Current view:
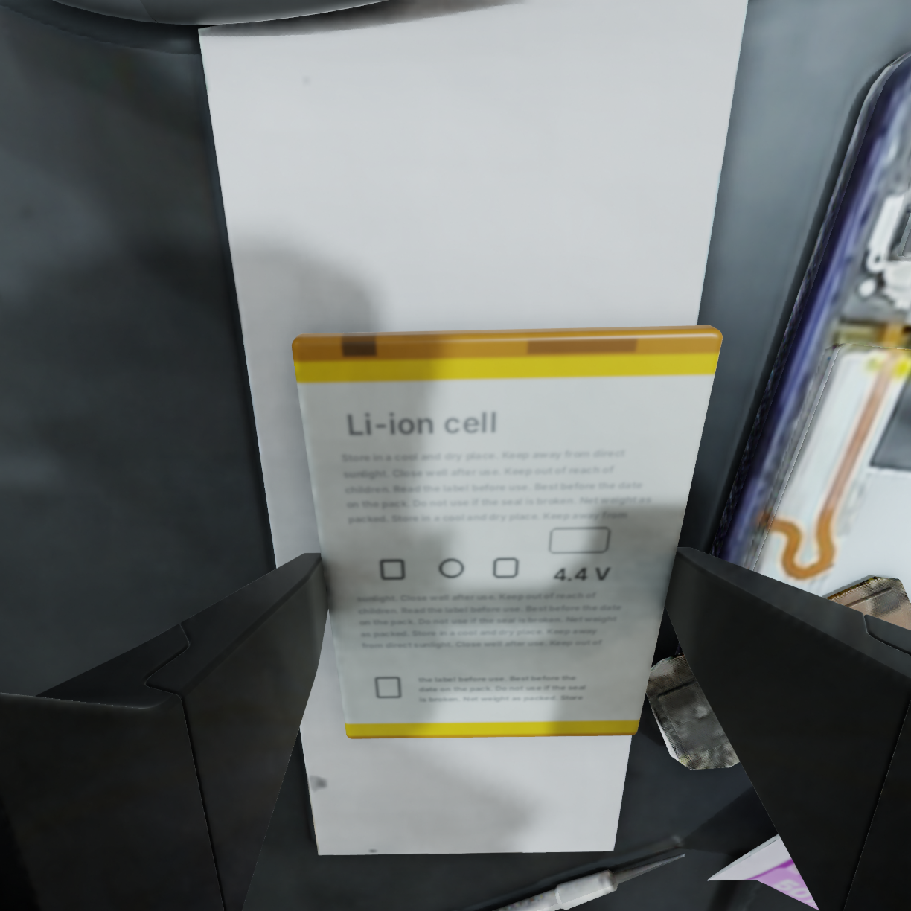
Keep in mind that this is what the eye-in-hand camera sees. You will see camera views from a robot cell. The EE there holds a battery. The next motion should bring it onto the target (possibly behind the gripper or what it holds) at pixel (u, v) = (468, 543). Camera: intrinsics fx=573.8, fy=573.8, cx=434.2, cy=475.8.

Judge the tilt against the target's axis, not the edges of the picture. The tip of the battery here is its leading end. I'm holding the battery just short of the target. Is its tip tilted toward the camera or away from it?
Toward the camera.
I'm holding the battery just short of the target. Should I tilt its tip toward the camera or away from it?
Away from the camera.
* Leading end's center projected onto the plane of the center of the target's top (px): x=483, y=503
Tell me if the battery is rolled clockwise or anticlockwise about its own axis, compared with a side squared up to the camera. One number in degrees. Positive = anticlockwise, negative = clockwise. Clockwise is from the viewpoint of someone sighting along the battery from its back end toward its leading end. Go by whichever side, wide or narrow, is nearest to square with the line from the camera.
-8.5
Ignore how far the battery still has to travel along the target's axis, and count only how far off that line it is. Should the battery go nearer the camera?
No
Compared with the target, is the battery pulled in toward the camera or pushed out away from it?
Pulled in
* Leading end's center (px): x=495, y=563
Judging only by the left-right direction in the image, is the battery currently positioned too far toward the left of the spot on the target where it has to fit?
No
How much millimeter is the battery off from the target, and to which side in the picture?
5 mm to the right
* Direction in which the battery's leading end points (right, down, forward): [0.00, -0.47, 0.88]
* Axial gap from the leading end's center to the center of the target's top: 27 mm
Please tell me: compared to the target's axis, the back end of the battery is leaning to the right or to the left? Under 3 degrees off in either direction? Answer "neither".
neither
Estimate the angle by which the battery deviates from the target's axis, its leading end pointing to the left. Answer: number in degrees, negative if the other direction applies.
-1.5
